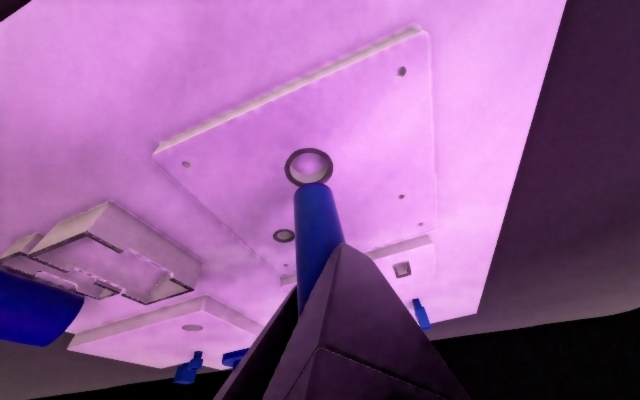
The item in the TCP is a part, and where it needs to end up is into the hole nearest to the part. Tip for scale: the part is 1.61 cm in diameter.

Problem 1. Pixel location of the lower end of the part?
(313, 198)
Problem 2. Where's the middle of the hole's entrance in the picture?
(308, 169)
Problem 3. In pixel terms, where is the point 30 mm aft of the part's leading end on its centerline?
(322, 259)
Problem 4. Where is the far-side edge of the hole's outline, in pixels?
(310, 184)
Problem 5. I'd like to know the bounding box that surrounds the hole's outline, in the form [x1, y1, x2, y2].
[289, 153, 327, 184]
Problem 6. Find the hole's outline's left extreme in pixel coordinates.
(289, 171)
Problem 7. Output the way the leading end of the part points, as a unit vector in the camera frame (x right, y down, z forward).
[-0.12, -0.62, 0.77]
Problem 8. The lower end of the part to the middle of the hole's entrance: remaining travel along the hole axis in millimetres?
17 mm
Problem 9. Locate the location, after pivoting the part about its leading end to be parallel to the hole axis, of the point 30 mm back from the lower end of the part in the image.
(320, 264)
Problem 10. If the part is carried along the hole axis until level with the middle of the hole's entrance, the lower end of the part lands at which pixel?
(310, 172)
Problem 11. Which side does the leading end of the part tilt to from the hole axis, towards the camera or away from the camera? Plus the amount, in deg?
Away, 4°
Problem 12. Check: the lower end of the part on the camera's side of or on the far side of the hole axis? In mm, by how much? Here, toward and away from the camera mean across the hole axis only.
Far side, 2 mm
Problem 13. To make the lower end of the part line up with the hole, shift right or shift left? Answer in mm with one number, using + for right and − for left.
-1
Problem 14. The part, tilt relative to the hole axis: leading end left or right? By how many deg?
Left, 1°
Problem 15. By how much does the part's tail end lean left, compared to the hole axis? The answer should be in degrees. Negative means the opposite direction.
-1
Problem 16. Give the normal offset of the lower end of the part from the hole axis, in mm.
2 mm
